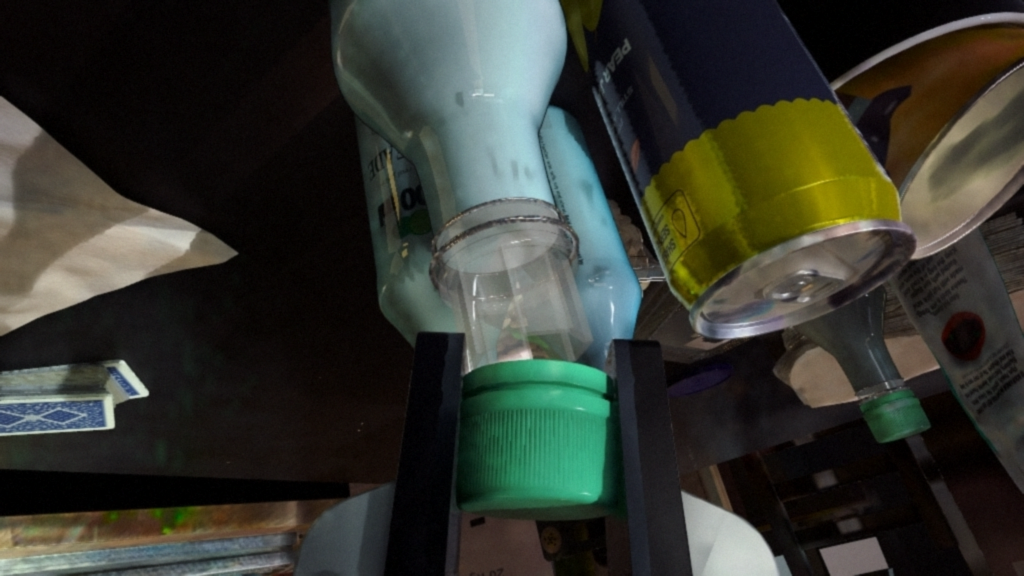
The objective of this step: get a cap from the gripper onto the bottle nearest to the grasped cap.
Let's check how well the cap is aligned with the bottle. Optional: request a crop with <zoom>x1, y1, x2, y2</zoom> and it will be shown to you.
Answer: <zoom>420, 270, 680, 530</zoom>
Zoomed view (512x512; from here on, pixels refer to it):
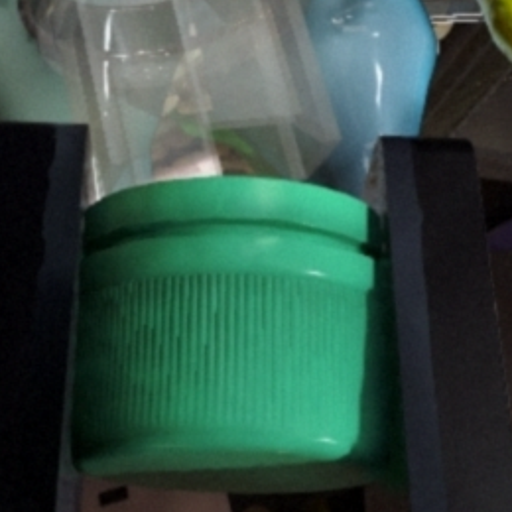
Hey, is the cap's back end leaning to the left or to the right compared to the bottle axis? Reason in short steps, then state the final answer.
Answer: Leading end at [230, 228]
10 mm back along its center line: [230, 352]
If it were straight, that would be at [261, 348]
The difference has a component of 31.5 px to the left
At about 12.83 px/mm, that's 31.5 / 12.83 = 2.5 mm
Its back end leans asin(2.5 / 10) = 14° that way, so its leading end points to the right
Final answer: left
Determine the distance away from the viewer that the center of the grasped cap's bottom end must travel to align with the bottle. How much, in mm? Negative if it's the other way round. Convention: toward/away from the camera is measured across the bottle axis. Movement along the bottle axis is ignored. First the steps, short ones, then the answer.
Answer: Leading end at [230, 228], bottle at [215, 172]
Gap along the axis ≈ 3.7 mm
Pushed straight on, it lands at [220, 186]
Its miss has a component of 15.2 px away from the viewer
Scale that way ≈ 4.18 px/mm
Offset = 15.2 / 4.18 = 3.6 mm
Final answer: -3.6
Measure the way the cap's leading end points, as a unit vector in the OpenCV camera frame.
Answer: [0.03, -0.89, 0.46]
